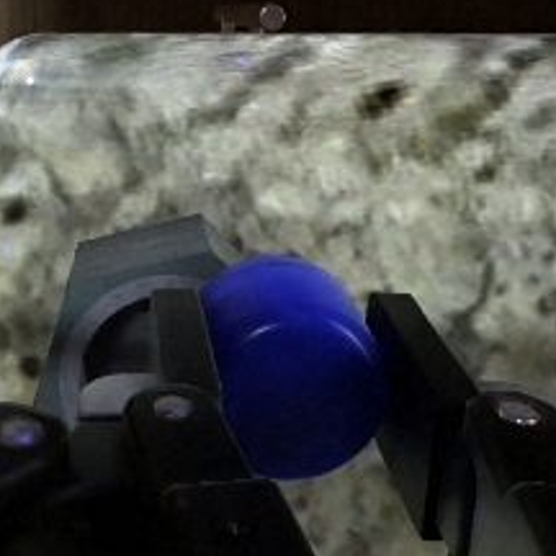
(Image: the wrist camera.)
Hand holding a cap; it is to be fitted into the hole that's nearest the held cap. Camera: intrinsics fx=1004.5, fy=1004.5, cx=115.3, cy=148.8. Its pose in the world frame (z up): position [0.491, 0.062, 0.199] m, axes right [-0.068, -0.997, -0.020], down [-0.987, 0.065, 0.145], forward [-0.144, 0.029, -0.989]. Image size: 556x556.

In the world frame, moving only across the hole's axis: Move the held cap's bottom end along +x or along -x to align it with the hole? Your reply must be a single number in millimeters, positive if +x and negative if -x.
-8.4

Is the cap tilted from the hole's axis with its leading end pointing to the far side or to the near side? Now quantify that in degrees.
Near side, 7 deg

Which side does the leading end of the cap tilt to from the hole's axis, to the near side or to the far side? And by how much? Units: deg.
Near side, 7 deg

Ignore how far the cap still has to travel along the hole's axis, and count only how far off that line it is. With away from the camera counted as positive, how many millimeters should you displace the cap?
5.3 mm

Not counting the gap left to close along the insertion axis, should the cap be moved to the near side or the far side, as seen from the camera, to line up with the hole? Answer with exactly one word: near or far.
far

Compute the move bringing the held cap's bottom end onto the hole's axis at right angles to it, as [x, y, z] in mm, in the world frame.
[-8.4, 17.7, 0.0]

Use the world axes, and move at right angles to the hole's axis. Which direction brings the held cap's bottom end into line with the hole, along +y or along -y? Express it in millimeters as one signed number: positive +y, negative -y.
17.7

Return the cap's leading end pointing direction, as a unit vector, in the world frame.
[0.12, 0.03, -0.99]

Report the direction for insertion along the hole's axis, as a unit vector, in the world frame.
[0.00, 0.00, -1.00]
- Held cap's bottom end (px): [270, 338]
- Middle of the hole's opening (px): [169, 382]
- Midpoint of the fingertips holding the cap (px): [275, 341]
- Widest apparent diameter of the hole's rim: 182 px
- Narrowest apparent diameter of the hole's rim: 173 px
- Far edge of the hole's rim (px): [189, 466]
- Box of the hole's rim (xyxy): [78, 294, 260, 468]
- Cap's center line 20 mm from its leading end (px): [292, 396]
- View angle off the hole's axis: 22 deg
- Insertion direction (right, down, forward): [0.02, -0.15, 0.99]
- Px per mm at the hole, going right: 5.7
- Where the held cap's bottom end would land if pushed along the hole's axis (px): [267, 331]
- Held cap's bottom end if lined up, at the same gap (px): [170, 390]
